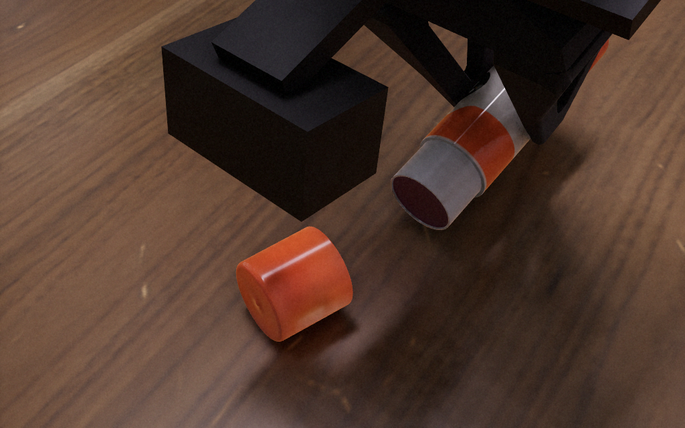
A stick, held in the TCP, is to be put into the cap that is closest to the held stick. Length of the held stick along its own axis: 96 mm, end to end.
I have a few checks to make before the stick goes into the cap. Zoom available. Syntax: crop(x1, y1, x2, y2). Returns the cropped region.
crop(180, 18, 590, 428)
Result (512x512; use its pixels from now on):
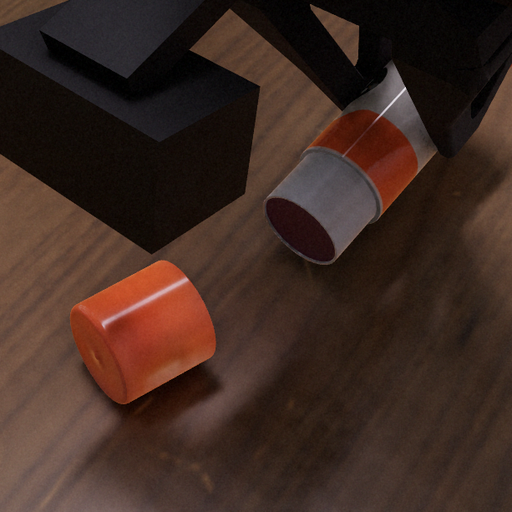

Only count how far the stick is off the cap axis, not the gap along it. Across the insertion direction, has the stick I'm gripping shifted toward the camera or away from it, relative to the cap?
It has shifted toward the camera.

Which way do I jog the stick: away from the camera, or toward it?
away

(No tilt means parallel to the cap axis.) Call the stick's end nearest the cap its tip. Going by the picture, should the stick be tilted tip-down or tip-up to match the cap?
tip-up

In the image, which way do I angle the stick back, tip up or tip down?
Tip up

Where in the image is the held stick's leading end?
[298, 231]

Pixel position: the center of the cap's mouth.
[183, 309]

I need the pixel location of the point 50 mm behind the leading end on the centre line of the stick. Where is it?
[407, 112]

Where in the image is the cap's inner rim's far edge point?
[167, 317]

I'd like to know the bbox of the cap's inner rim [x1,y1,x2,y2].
[155, 263, 213, 354]

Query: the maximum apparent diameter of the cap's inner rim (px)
102 px

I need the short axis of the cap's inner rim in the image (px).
38 px

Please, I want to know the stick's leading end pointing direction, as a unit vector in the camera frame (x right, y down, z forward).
[-0.65, 0.67, -0.36]

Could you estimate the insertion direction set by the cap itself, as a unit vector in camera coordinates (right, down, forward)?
[-0.81, 0.41, -0.42]

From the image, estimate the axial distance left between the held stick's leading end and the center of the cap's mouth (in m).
0.0371 m

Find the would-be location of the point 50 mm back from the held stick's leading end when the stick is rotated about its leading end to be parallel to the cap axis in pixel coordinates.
[434, 159]

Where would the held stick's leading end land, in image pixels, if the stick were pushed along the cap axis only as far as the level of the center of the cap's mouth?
[182, 293]

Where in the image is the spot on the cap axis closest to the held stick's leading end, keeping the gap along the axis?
[297, 247]
